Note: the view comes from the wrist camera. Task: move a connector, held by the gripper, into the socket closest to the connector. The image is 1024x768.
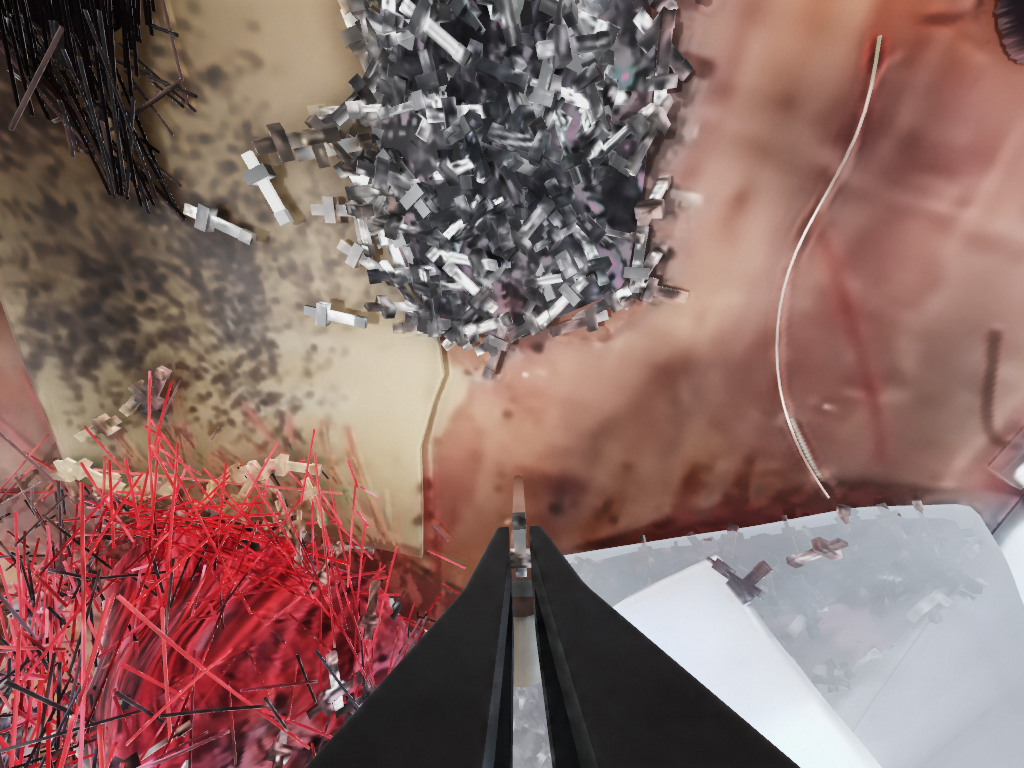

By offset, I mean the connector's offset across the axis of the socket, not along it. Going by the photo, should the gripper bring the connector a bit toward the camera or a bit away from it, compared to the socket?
A bit toward the camera, 2 mm.

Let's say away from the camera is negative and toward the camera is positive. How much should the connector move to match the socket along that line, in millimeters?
+2 mm

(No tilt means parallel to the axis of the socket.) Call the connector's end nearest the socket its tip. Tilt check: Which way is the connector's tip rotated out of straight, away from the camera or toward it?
The tip is rotated 2° toward the camera.
